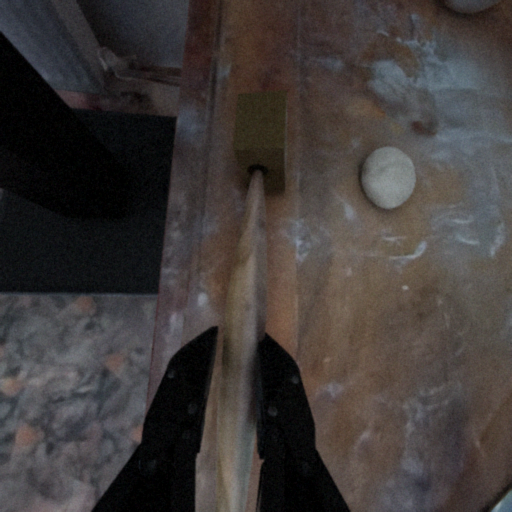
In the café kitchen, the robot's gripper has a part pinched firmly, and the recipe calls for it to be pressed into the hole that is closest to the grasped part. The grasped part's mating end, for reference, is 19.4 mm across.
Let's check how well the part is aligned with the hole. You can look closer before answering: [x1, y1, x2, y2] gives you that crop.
[210, 140, 310, 240]
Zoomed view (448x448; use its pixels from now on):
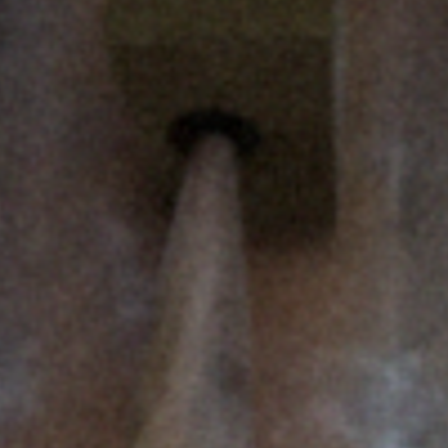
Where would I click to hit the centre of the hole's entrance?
(214, 138)
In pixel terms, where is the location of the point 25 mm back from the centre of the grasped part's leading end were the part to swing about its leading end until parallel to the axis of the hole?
(205, 251)
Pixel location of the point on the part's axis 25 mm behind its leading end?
(205, 247)
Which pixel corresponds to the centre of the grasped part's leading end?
(214, 140)
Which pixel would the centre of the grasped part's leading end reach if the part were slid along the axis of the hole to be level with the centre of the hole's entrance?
(214, 131)
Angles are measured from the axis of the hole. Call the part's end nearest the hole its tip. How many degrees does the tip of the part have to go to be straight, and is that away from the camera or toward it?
3°, toward the camera
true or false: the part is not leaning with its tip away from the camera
false
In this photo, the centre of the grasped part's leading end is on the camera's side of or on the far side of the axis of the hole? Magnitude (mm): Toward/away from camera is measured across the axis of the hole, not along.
2.6 mm to the camera's side
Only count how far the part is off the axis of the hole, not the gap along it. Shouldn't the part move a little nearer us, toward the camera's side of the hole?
No
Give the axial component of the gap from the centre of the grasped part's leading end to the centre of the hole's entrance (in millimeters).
2.0
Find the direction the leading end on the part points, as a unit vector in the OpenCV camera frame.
[0.07, -0.97, 0.23]
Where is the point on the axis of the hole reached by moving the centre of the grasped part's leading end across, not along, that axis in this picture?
(213, 147)
